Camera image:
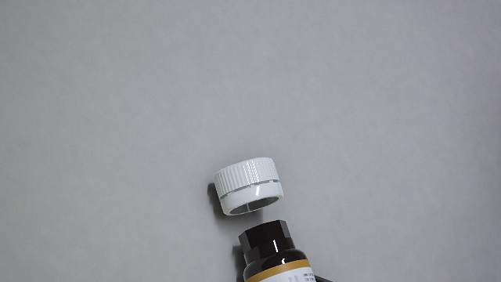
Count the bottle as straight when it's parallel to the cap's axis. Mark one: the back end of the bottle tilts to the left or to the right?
right
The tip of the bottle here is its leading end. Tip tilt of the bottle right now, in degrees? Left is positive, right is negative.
+2°
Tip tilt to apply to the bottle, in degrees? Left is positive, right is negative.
-2°
